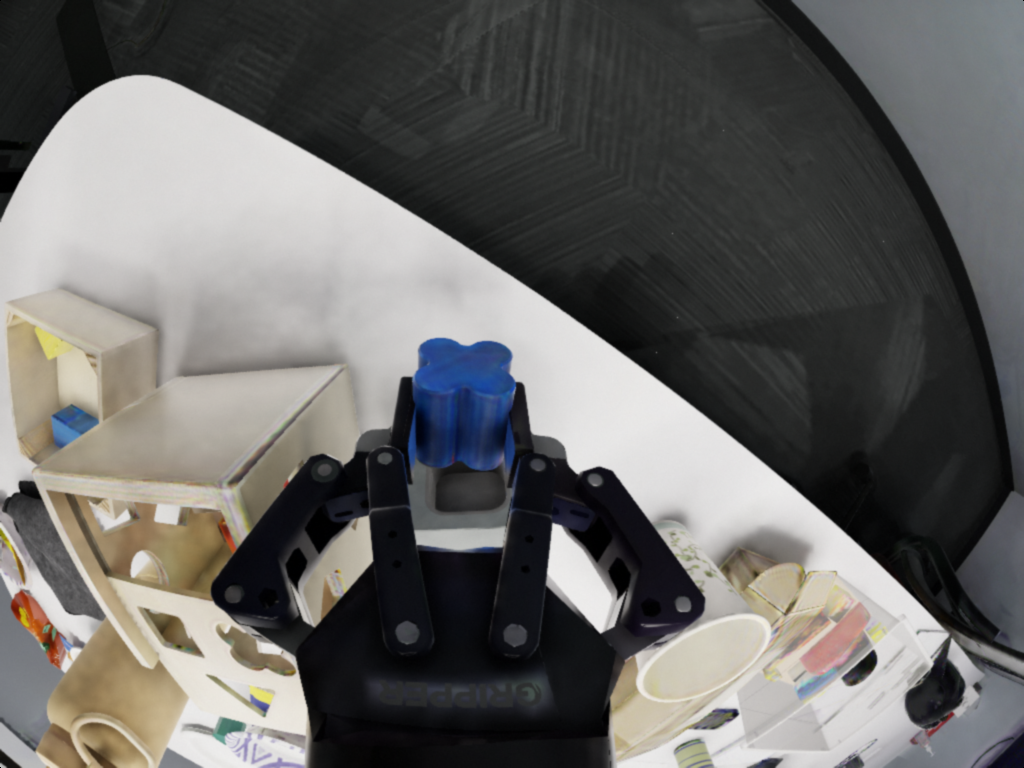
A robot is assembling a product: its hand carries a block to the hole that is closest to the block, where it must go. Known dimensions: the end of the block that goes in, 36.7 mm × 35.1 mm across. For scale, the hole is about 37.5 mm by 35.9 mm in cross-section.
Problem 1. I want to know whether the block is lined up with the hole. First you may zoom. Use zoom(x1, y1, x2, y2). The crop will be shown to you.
zoom(350, 350, 590, 590)
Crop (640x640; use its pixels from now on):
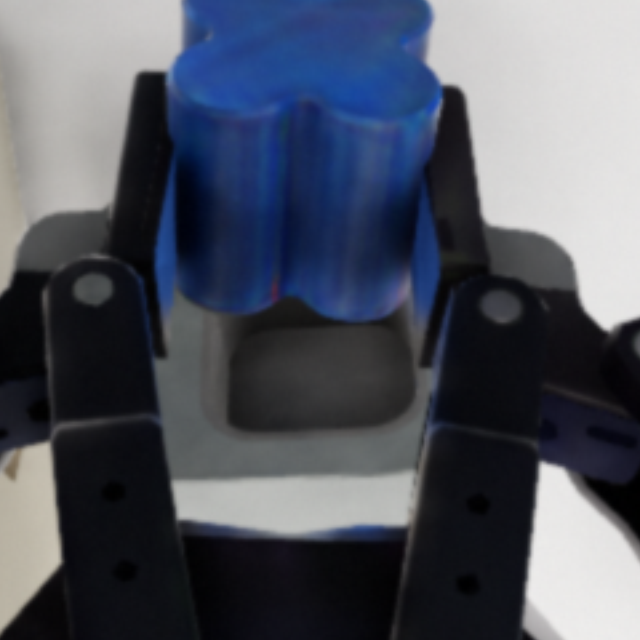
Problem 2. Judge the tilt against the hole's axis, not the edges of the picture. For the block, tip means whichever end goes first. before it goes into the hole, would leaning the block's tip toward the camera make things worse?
yes
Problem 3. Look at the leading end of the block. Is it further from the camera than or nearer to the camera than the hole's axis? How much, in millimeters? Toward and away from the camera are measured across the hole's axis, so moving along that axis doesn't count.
Nearer, 2.1 mm
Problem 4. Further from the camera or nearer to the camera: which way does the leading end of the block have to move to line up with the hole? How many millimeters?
Further, 2.1 mm
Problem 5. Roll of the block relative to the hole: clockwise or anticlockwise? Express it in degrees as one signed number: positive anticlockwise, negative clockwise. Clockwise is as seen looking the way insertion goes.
-1.1
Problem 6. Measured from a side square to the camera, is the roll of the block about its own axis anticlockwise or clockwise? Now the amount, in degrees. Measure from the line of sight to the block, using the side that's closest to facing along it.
Anticlockwise, 0.8 degrees
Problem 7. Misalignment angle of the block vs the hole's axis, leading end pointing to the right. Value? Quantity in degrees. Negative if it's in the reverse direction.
-8.6
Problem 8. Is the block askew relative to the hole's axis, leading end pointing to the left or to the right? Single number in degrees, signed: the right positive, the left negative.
-8.6
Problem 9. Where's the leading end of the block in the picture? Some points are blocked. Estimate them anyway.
(292, 239)
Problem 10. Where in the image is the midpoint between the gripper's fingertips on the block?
(297, 117)
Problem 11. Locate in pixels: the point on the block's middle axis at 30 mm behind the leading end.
(301, 92)
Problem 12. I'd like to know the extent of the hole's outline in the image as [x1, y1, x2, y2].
[210, 265, 417, 432]
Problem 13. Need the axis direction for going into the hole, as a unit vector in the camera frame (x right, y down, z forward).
[0.01, 0.71, 0.70]
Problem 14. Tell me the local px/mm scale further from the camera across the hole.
4.5
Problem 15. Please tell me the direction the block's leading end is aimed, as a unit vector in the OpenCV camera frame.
[-0.12, 0.78, 0.61]
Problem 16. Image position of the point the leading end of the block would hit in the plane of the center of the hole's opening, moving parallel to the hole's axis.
(311, 355)
